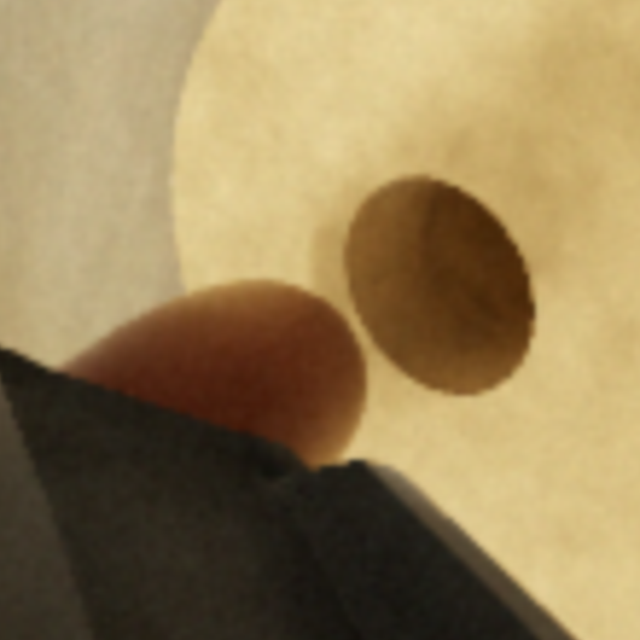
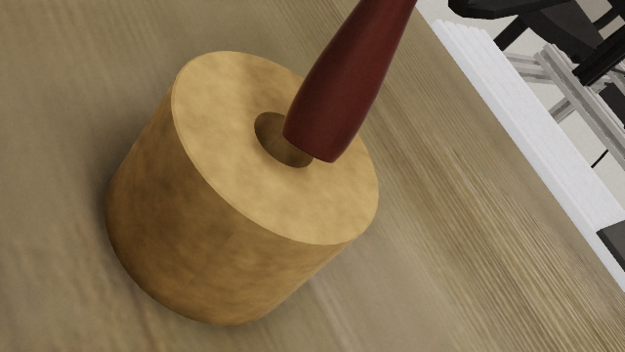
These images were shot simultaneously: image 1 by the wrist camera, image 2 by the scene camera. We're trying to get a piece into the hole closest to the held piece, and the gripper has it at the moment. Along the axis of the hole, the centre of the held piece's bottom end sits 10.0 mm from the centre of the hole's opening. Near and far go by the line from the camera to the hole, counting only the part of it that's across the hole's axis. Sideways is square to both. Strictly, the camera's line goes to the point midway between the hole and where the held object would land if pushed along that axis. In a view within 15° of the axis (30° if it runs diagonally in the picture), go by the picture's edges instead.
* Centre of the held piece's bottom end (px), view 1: (281, 372)
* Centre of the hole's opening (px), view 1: (433, 287)
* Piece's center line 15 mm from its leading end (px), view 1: (219, 408)
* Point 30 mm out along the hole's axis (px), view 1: (188, 415)
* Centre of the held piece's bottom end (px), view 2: (307, 148)
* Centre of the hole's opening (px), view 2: (284, 139)
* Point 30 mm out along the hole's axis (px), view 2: (346, 67)
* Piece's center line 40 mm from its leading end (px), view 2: (384, 11)
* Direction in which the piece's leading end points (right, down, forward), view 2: [-0.49, 0.85, 0.21]
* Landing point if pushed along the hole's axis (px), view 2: (286, 170)
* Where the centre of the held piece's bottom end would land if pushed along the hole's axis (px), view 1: (352, 335)
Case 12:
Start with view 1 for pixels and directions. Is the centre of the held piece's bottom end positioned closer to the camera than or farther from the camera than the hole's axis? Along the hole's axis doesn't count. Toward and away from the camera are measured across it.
Farther
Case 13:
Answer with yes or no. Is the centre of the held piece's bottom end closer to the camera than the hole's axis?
No
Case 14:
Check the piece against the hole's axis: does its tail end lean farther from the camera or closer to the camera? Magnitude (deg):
Closer, 27 deg
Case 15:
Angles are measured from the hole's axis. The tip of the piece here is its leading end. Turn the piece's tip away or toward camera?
toward
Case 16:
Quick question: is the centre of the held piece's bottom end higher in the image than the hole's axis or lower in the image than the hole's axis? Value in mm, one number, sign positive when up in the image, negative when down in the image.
-0.5
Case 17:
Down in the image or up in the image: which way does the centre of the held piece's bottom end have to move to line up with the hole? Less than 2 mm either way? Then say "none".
none
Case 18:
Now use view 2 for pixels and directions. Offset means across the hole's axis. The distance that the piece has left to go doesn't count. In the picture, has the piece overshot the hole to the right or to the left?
It has overshot to the right.
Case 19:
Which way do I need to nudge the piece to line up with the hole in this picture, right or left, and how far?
Left, 6.3 mm
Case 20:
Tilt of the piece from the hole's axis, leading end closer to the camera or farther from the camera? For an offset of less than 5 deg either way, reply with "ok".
Closer
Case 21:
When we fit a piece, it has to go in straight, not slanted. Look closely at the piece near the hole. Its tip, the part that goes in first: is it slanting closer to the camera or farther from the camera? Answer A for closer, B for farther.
A
